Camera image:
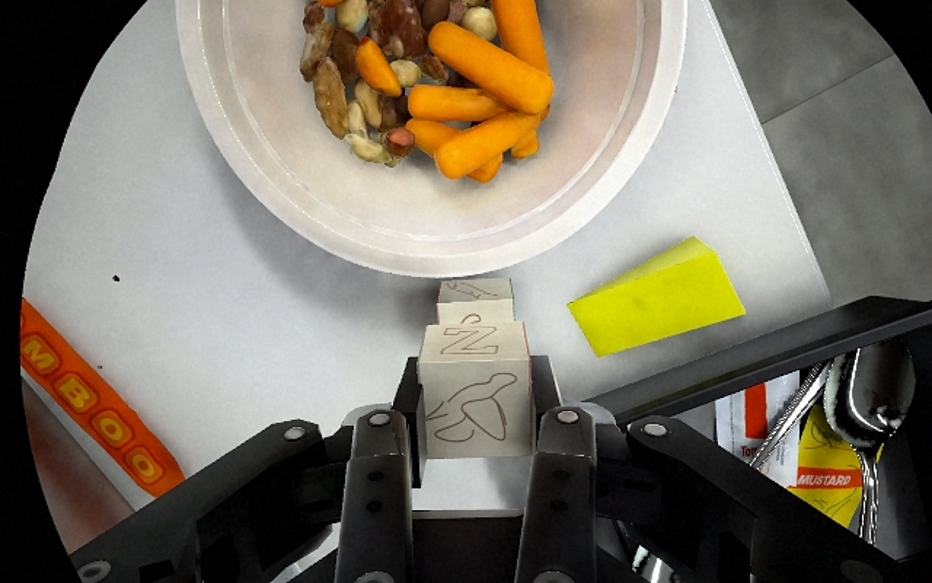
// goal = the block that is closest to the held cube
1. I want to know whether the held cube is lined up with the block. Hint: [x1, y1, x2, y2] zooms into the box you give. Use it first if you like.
[400, 190, 640, 430]
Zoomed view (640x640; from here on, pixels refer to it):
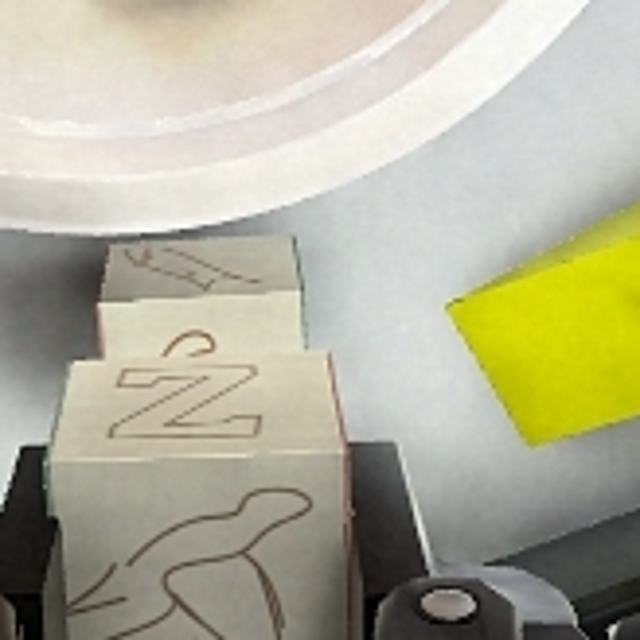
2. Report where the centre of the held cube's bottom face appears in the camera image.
(204, 470)
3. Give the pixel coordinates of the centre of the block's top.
(205, 389)
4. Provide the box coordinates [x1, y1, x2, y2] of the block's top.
[94, 289, 314, 486]
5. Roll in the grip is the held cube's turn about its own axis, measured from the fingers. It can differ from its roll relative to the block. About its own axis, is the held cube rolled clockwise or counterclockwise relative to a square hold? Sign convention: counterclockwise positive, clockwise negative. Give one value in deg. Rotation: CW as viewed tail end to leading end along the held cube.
+1.4
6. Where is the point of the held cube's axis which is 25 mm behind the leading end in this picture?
(203, 568)
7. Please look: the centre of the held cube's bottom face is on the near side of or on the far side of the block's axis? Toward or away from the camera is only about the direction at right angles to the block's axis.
near side
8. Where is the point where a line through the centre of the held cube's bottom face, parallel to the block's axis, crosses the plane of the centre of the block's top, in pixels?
(206, 331)
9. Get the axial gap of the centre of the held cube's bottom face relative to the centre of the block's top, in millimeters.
48.5 mm
